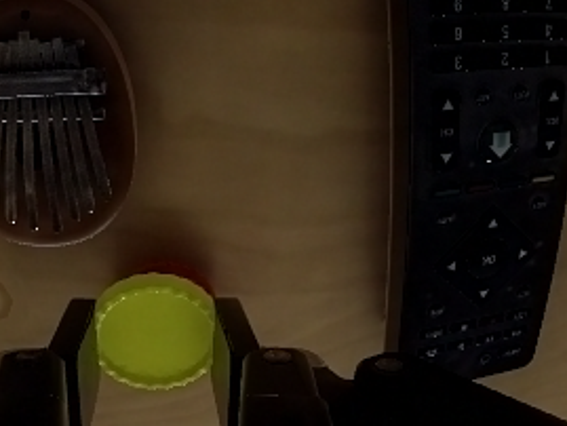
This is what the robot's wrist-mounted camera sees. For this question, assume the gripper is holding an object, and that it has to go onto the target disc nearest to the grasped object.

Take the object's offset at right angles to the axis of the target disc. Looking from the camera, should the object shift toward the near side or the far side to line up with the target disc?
Far side

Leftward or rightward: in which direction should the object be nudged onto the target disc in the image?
Rightward

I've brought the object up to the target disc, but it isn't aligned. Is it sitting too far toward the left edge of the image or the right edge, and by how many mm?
The left edge, 3.4 mm

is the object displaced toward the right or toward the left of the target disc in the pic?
toward the left
